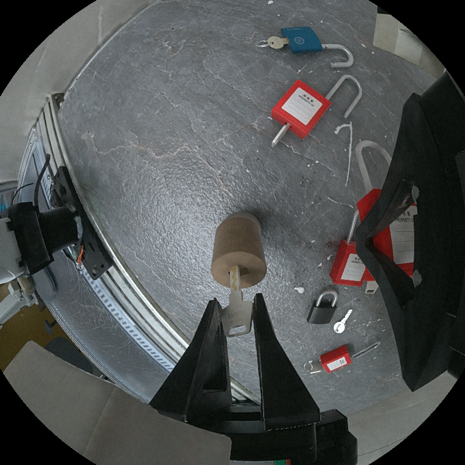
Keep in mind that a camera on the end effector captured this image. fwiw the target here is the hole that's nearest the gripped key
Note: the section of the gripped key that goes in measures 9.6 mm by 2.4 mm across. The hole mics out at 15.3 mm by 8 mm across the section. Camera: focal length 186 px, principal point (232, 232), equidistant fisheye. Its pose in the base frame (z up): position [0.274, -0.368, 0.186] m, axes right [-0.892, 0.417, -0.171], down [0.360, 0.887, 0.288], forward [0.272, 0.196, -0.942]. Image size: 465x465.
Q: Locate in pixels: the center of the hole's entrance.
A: (238, 272)
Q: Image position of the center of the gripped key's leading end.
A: (234, 266)
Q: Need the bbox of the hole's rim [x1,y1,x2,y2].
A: [227, 266, 250, 278]
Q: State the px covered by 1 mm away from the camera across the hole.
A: 0.8
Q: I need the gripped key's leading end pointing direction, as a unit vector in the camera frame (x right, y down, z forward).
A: [-0.03, -0.66, 0.75]
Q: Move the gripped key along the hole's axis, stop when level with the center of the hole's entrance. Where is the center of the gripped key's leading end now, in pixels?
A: (234, 266)
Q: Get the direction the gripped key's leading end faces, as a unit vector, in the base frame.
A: [-0.01, -0.45, -0.89]
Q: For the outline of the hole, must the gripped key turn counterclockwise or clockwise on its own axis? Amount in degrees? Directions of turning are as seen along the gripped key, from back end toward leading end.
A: Hard to tell from this view: somewhere between 29 deg clockwise and 0 deg. I'd look again from closer, or from another side.
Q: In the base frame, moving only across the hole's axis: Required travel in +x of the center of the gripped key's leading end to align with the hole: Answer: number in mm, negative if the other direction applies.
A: -0.2
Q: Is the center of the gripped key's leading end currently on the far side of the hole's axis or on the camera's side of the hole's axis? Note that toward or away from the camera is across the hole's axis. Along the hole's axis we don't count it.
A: Camera's side
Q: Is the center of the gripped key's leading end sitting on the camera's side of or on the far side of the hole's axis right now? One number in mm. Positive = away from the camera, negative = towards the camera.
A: -7.1
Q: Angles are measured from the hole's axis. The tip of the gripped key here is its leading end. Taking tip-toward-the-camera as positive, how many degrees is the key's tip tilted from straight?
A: 5 degrees
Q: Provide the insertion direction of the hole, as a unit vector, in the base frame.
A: [0.00, -0.37, -0.93]
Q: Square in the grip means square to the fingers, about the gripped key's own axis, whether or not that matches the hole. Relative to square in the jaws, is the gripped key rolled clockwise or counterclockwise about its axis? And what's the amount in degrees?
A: Can't tell exactly from this view: probably between 4 deg clockwise and 25 deg counterclockwise. I'd look again from closer, or from another side.
